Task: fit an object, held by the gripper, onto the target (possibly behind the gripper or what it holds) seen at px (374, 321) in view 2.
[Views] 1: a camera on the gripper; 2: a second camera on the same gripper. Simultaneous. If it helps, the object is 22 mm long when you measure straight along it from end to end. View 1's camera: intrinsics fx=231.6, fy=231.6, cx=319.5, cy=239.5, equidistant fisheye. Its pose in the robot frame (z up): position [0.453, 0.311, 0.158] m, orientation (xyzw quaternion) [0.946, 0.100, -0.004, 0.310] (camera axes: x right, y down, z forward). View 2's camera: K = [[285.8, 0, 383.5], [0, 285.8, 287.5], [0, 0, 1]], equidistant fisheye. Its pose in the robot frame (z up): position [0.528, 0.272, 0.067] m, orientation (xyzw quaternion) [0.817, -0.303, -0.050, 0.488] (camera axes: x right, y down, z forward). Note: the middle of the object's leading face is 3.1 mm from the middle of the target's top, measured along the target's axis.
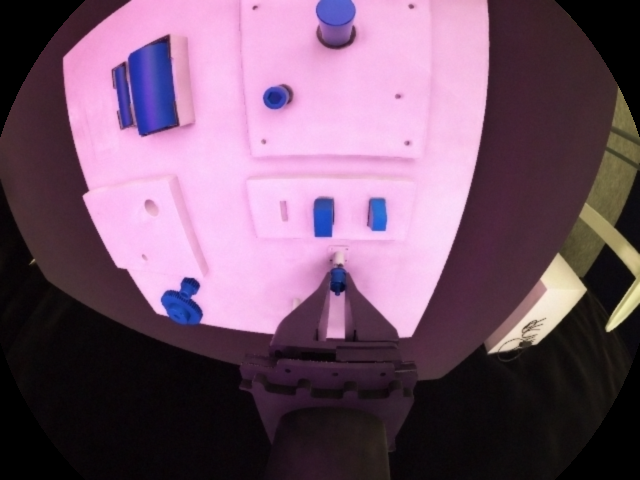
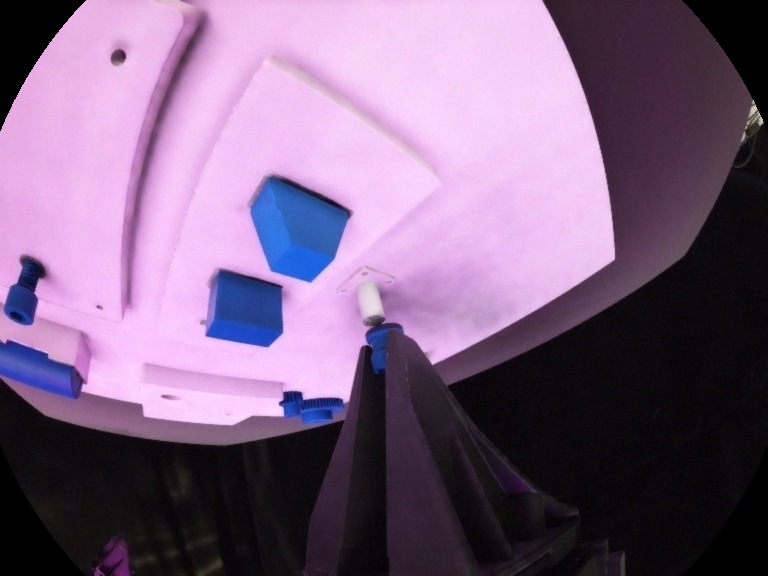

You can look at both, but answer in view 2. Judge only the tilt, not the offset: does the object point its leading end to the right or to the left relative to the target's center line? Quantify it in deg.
0°
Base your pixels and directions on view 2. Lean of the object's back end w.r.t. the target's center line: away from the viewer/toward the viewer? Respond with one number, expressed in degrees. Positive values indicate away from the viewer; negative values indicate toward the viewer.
1
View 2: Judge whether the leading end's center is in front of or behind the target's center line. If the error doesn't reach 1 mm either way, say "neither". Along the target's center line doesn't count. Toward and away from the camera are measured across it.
behind
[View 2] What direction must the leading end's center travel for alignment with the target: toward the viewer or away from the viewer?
toward
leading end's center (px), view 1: (338, 273)
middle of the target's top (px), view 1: (338, 267)
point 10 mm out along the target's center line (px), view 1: (338, 276)
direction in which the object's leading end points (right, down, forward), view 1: [0.08, -0.59, 0.80]
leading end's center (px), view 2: (383, 330)
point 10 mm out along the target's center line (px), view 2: (380, 346)
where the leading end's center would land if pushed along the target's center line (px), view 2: (382, 323)
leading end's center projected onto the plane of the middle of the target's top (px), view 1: (338, 270)
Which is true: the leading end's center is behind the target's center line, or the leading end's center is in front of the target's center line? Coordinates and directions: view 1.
behind
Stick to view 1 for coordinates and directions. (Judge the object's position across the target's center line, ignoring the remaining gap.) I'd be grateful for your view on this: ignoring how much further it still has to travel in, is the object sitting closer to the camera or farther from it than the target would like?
farther
